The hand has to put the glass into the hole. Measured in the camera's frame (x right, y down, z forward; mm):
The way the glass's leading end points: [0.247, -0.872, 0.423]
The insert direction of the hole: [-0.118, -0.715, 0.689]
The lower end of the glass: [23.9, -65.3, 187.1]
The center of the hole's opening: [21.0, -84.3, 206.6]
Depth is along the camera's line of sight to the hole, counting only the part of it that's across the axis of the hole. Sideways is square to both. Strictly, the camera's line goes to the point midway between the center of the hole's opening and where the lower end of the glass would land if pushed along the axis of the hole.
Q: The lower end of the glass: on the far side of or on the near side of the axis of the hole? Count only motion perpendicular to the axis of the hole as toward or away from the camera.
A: near side
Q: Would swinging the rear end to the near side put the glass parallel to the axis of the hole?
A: yes
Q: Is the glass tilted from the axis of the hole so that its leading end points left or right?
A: right
